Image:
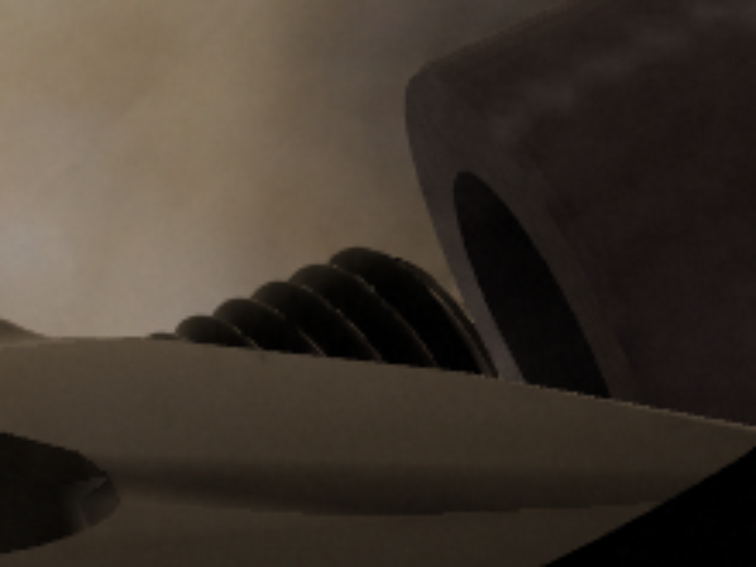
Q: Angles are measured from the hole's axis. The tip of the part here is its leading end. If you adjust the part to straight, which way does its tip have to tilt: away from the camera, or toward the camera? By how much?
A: Toward the camera, 15 degrees
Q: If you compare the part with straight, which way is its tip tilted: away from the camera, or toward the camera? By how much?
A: Away from the camera, 15 degrees
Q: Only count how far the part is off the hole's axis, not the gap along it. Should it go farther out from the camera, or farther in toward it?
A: Farther out from the camera, 10.8 mm.
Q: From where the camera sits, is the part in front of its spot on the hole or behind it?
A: in front
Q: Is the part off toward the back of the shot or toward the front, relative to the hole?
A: Toward the front
